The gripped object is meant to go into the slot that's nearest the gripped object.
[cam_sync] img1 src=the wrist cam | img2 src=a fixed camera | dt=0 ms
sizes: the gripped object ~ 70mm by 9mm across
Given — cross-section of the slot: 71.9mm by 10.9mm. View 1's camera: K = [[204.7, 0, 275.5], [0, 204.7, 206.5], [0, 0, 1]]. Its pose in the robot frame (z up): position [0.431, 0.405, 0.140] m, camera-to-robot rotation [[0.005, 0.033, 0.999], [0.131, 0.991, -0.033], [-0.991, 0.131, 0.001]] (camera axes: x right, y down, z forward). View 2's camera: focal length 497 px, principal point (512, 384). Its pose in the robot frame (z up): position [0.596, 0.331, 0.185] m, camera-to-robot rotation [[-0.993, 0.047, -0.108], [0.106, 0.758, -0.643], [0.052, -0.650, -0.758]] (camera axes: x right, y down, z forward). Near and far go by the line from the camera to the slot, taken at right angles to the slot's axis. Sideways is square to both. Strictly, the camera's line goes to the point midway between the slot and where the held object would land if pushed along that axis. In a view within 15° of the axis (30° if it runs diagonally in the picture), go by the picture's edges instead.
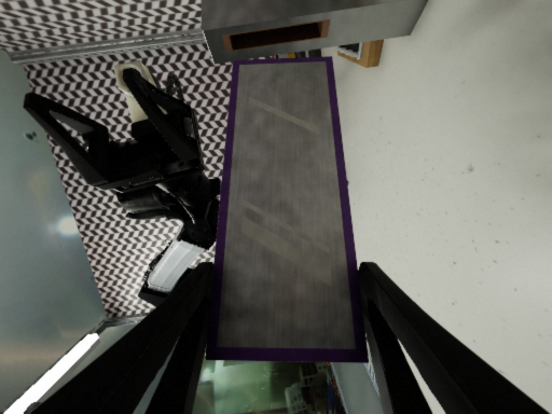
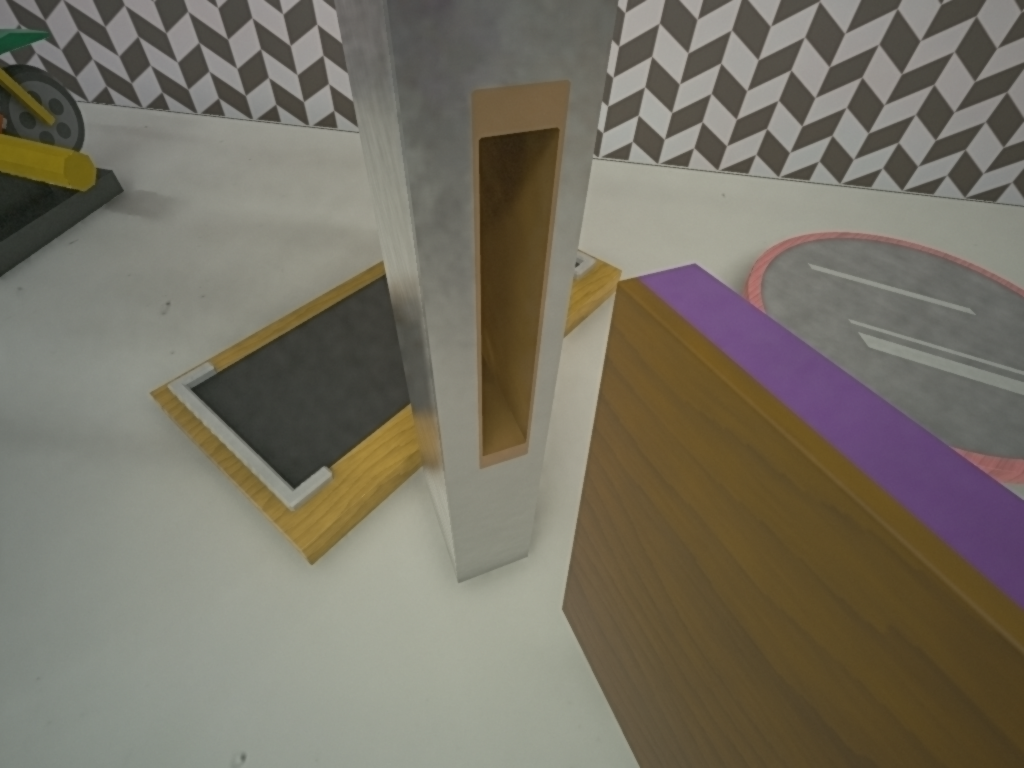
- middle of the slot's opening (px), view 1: (276, 36)
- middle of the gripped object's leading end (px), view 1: (282, 64)
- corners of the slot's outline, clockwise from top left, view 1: (229, 35), (323, 21), (320, 37), (232, 50)
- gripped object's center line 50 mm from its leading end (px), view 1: (282, 120)
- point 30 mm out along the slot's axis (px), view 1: (281, 64)
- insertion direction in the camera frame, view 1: [-0.12, -0.94, 0.30]
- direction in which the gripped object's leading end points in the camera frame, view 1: [0.00, -0.95, 0.32]
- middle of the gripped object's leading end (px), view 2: (607, 489)
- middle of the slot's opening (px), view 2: (510, 339)
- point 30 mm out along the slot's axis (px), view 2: (587, 478)
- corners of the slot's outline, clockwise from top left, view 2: (478, 137), (560, 126), (526, 442), (482, 456)
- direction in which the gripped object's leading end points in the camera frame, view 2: [-0.39, -0.63, 0.68]
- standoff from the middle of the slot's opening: 32 mm
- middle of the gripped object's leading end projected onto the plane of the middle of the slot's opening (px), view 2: (519, 338)
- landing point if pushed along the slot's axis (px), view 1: (276, 33)

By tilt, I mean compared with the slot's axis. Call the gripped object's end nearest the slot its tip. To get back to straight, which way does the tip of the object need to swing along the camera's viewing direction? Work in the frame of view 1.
Toward the camera

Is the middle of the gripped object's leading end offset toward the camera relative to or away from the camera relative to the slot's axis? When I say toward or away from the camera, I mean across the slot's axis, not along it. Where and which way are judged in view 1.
toward

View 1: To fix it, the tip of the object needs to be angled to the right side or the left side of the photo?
It needs to be angled to the left side.

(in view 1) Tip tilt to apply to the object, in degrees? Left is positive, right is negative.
+7°

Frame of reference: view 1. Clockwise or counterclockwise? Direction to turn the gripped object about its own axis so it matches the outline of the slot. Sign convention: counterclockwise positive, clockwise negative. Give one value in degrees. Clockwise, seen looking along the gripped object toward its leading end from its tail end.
1

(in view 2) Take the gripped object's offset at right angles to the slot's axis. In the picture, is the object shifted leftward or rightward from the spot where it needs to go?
It's shifted rightward.
